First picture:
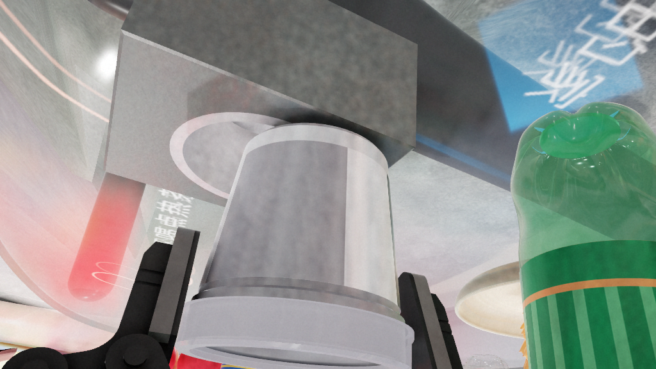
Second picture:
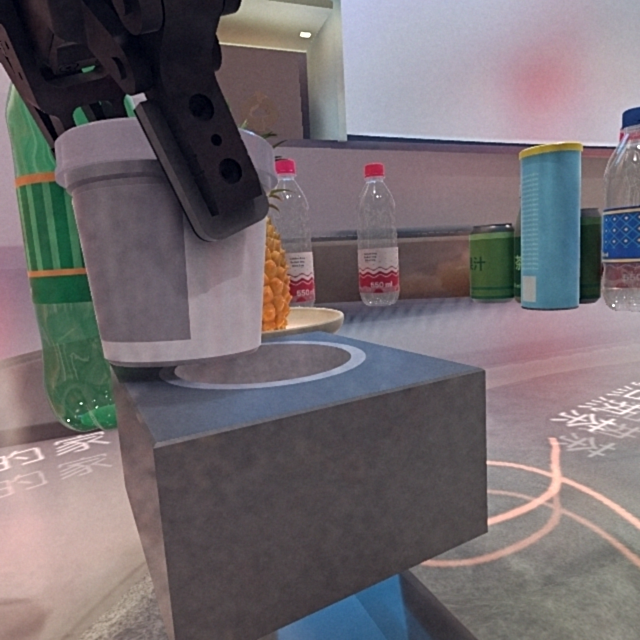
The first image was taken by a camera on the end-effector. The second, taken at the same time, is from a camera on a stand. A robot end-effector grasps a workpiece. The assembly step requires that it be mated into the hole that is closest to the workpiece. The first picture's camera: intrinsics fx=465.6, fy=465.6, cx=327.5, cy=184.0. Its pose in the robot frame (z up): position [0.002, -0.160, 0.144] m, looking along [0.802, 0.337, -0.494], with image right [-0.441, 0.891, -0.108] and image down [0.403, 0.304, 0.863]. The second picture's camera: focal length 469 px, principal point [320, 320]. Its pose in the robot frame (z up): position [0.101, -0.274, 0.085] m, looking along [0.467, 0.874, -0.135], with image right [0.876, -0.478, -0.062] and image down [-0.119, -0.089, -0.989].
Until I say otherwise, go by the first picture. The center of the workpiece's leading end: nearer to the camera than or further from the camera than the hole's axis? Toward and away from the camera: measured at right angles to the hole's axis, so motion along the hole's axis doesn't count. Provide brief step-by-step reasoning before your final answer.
The first picture: leading end at [316, 161], hole at [259, 168]
The second picture: leading end at [186, 353], hole at [264, 360]
Let g be the gap along the axis, d the offset away from the first picture's camera, and s the offset to the right in the first picture
s ≈ 20.6 mm
In the first picture it looks -6.6 mm out along the axis: 0.86 g + 0.5 d - 0.03 s = -6.6
In the second picture it looks -26.8 mm across the axis (right is positive): 0.79 d - 0.61 s = -26.8
Solving: g = 3.5 mm, d = -18.0 mm
Answer: Nearer
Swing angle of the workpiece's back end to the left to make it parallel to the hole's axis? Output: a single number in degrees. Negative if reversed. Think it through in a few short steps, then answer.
Leading end at [316, 161]
50 mm back along its center line: [300, 299]
If it were straight, that would be at [296, 297]
The difference has a component of 4.4 px to the right
At about 3.21 px/mm, that's 4.4 / 3.21 = 1.4 mm
Its back end leans asin(1.4 / 50) = 2° that way, so its leading end points to the left
Answer: +2
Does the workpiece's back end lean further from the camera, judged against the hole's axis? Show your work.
If it were straight, the workpiece would be seen about 58° from end-on
It's seen about 61° from end-on
Its back end leans 61 - 58 = 3° further from the camera, so its leading end points nearer to the camera
Answer: Yes
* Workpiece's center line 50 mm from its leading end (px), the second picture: [175, 208]
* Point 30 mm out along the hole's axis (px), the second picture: [257, 273]
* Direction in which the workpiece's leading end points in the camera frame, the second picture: [0.05, 1.00, 0.08]
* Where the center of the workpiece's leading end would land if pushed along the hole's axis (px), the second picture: [187, 363]
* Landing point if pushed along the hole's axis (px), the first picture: [317, 153]
